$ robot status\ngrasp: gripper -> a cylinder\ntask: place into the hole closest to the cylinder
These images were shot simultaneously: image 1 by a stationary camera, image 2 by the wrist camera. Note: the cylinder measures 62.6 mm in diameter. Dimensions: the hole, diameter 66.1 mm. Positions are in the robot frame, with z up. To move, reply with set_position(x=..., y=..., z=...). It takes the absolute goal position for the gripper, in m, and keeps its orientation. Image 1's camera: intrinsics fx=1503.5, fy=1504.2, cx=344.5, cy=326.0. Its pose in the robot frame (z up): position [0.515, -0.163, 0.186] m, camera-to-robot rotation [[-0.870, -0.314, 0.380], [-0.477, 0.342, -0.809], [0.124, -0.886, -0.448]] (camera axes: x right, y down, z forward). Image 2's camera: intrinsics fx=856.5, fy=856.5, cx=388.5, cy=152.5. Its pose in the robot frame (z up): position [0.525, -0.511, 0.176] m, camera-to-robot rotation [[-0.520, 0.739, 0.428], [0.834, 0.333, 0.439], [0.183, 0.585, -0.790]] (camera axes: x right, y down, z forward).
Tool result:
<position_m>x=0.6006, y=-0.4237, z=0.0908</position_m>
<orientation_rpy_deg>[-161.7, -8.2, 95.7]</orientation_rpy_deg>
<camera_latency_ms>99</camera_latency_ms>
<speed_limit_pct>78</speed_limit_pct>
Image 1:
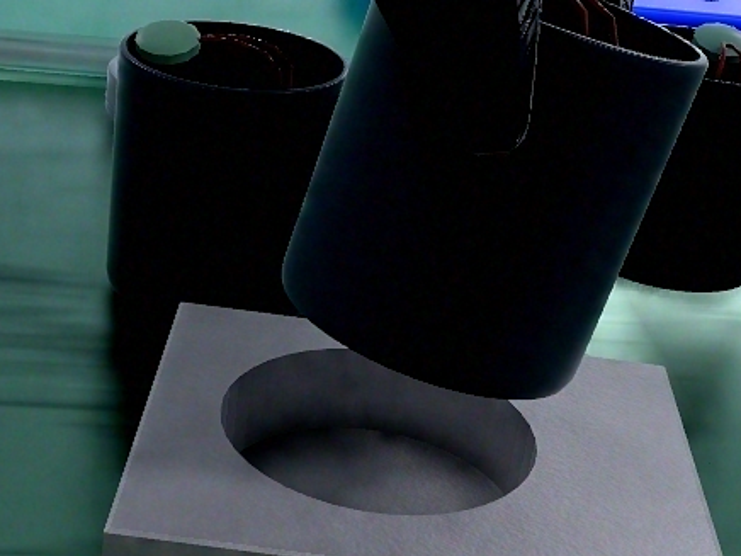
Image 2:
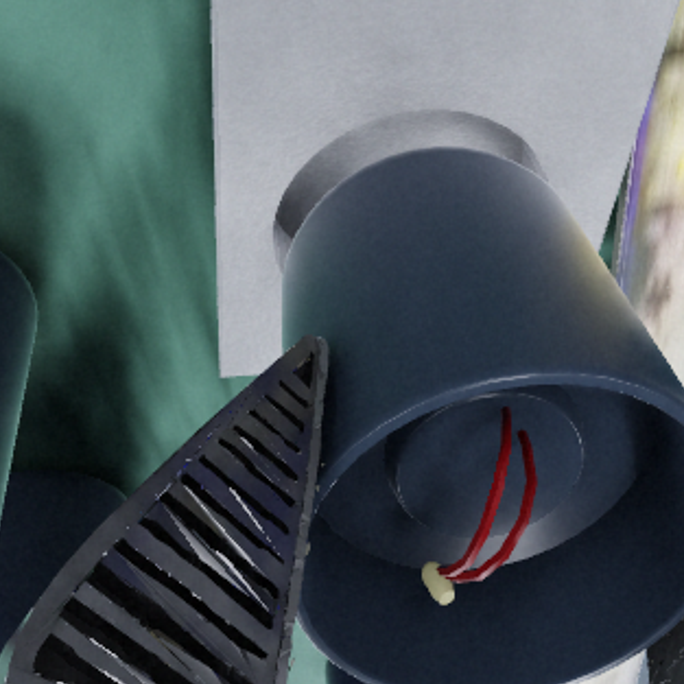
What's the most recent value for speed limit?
78%
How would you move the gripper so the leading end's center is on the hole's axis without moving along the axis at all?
set_position(x=0.6055, y=-0.4194, z=0.0908)
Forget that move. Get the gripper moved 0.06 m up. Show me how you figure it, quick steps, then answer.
Now at x=0.6006, y=-0.4237, z=0.0908
Move by x=0.0000, y=0.0000, z=0.0600
x: 0.6006 + 0.0000 = 0.6006
y: -0.4237 + 0.0000 = -0.4237
z: 0.0908 + 0.0600 = 0.1508
=> set_position(x=0.6006, y=-0.4237, z=0.1508)
